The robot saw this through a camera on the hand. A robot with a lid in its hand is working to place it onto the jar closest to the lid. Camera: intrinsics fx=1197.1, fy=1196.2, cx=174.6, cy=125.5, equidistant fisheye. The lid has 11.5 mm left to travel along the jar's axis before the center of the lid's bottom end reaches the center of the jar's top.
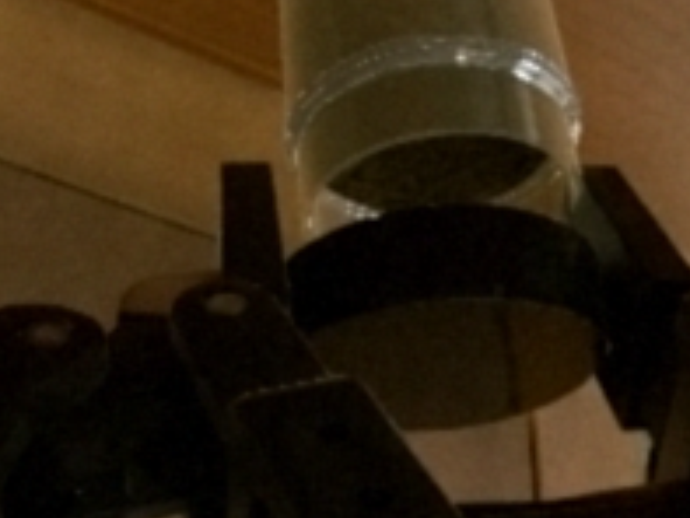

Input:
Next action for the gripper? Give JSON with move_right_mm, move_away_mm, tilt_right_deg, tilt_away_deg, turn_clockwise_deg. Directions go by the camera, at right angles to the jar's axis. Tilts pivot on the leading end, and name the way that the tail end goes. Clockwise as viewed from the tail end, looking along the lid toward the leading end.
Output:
{"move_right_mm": 2.5, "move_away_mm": -0.2, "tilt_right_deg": 1, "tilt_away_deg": -2, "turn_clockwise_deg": 0}
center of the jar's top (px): (443, 215)
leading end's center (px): (434, 289)
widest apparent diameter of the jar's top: 285 px
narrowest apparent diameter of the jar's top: 156 px
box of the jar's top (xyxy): [300, 127, 584, 287]
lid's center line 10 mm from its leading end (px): (440, 357)
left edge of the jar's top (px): (301, 233)
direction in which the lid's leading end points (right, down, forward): [0.02, -0.81, 0.58]
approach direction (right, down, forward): [0.02, -0.79, 0.61]
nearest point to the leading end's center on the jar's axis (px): (452, 286)
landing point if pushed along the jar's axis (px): (425, 218)
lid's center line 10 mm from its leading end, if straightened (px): (441, 355)
